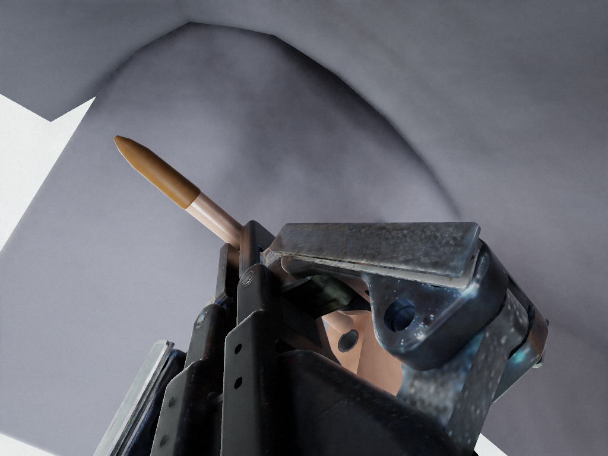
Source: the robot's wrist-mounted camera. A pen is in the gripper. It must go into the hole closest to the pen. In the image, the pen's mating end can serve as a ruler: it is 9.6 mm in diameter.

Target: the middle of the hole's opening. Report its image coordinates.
x=348, y=340
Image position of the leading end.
x=347, y=325
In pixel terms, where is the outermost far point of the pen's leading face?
x=343, y=321
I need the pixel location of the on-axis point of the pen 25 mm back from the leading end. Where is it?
x=312, y=297
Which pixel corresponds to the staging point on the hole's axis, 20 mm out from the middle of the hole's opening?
x=322, y=316
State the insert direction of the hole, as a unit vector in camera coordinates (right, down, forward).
[0.65, 0.68, 0.34]
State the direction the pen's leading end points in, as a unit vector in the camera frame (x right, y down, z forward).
[0.69, 0.63, 0.36]
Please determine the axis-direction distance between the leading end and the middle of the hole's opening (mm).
6
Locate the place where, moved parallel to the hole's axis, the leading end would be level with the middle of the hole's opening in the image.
x=354, y=332
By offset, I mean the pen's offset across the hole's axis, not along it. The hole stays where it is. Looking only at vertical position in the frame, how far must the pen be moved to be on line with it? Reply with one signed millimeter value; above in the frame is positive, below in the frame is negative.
-5 mm
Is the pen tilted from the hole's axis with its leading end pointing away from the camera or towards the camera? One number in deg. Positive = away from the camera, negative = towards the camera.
1
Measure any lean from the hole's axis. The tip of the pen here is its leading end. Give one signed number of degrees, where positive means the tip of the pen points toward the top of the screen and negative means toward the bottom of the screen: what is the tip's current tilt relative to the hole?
4
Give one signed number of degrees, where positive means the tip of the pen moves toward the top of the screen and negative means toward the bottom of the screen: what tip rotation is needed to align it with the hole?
-4
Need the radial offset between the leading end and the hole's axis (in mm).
5
